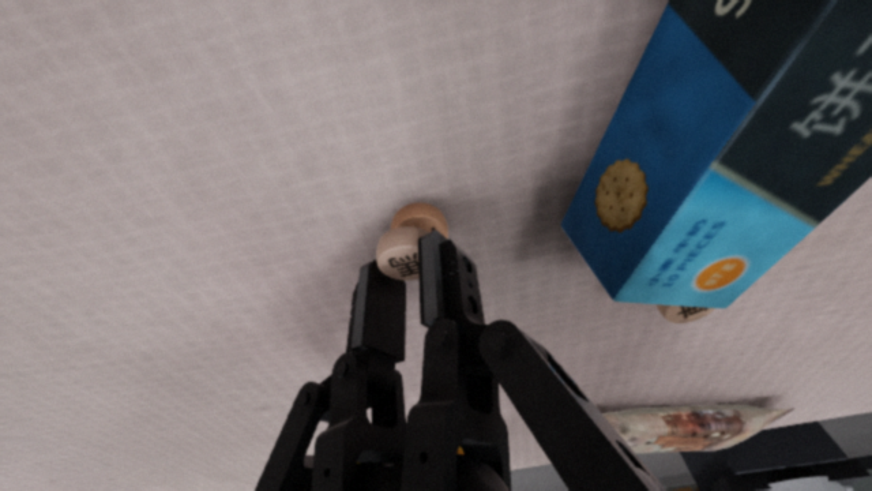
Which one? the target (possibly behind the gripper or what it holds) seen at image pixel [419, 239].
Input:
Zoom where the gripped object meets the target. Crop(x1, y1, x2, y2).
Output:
crop(340, 160, 490, 310)
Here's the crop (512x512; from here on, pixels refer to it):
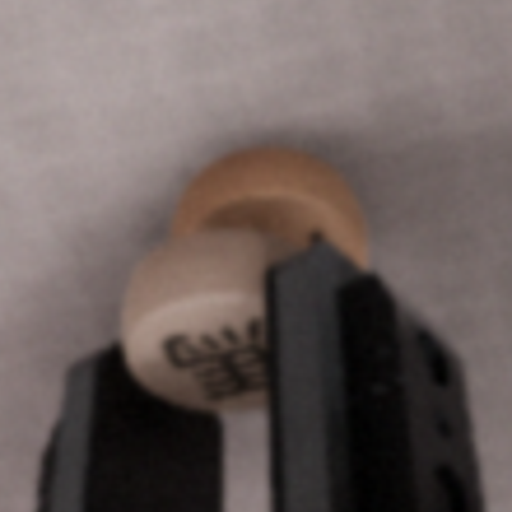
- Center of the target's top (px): (270, 271)
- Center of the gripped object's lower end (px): (229, 290)
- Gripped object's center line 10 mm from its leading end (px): (229, 357)
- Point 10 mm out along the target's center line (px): (272, 325)
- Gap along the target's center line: 4.2 mm
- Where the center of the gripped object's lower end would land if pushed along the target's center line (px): (229, 268)
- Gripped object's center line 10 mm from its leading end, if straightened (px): (230, 346)
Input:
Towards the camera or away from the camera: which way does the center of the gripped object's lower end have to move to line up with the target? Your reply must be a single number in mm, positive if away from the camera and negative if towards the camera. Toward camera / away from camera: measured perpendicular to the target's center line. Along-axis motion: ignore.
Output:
0.7
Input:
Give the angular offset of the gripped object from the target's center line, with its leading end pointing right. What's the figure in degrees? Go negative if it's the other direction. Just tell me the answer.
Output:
1
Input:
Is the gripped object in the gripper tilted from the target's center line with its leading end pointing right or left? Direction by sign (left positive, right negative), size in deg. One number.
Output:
-1
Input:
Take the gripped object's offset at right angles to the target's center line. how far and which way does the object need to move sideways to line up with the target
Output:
5.1 mm right
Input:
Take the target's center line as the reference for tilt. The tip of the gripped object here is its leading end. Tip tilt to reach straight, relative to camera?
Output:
11° away from the camera.
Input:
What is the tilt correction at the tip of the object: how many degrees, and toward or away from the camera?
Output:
11° away from the camera
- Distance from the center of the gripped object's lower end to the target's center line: 5.1 mm
